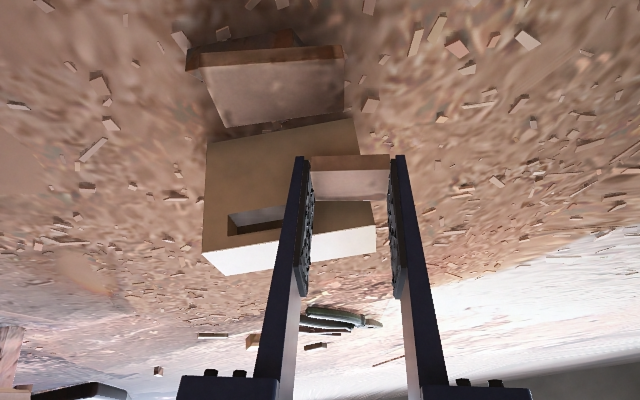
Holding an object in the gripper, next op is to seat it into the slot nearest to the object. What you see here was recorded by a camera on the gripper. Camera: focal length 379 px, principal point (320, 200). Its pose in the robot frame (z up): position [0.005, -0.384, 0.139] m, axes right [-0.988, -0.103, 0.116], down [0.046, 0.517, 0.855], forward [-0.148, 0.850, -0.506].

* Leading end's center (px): (350, 194)
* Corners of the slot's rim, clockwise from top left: (227, 214), (303, 201), (305, 223), (227, 236)
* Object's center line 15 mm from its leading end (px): (348, 175)
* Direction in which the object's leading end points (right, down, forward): [0.15, 0.54, 0.83]
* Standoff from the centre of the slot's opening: 5.7 mm
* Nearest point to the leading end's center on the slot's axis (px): (262, 213)
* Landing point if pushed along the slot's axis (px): (351, 200)
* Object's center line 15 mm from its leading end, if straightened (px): (348, 176)

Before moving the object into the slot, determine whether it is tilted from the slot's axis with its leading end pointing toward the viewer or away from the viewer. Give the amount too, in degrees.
3.1 degrees toward

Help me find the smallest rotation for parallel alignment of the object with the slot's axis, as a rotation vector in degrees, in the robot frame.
[-3, -1, 0]

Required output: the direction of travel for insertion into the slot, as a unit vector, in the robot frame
[-0.24, 0.97, 0.00]

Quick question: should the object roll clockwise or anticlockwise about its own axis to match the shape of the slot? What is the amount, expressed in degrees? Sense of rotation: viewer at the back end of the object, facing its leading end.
10.4 degrees anticlockwise

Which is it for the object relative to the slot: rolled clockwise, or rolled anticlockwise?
Clockwise

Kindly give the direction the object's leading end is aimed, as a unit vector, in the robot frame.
[-0.24, 0.97, 0.06]

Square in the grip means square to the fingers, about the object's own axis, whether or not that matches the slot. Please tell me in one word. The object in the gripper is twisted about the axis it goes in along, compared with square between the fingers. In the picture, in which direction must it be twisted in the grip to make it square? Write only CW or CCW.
CCW

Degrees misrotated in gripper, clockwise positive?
+1.9°

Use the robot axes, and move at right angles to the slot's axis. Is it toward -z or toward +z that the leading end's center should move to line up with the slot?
+z

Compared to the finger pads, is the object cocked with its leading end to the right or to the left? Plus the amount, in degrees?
3.7 degrees right

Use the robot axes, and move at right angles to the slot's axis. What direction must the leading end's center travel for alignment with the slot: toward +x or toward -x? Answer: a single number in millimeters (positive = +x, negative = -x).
40.8
